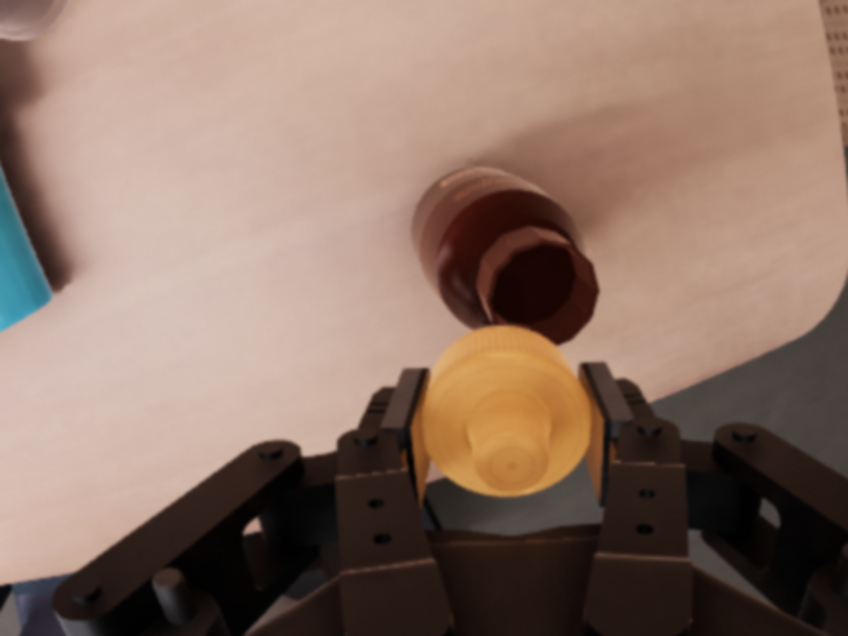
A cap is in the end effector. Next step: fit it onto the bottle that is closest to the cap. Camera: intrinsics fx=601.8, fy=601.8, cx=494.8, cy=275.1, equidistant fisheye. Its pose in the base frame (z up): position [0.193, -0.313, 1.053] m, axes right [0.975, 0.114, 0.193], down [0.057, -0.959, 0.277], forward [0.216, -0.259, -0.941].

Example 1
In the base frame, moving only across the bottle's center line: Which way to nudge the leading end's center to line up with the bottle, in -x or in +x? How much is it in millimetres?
+x, 16 mm
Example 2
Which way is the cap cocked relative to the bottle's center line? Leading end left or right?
right
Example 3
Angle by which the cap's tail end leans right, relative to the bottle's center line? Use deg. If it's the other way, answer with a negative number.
-11
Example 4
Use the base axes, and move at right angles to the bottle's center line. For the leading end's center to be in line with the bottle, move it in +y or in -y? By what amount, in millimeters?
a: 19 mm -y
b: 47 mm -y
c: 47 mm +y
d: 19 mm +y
d
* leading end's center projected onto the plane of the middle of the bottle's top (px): [485, 352]
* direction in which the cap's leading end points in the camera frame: [-0.01, -0.30, 0.95]
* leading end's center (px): [502, 390]
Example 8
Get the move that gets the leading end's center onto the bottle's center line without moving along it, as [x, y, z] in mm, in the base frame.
[16.1, 19.0, 0.0]
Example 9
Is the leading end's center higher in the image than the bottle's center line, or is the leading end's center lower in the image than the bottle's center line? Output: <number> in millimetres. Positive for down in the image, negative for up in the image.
17
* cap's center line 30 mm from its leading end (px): [504, 453]
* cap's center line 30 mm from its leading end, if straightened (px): [529, 450]
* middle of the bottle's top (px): [544, 296]
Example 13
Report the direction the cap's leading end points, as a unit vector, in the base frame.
[0.18, 0.04, -0.98]
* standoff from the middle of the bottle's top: 25 mm
